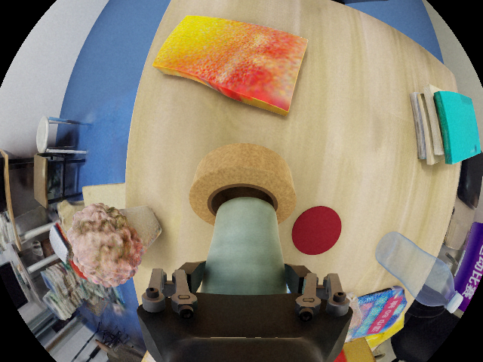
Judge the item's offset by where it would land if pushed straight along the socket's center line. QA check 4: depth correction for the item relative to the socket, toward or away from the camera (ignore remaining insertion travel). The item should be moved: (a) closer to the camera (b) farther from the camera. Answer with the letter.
a

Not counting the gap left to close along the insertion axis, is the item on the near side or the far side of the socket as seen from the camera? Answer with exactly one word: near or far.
far

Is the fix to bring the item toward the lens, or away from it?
Toward the lens, 7 mm.

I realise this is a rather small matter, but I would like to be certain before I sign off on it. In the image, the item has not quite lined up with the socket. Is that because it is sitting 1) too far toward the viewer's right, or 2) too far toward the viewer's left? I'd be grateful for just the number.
1
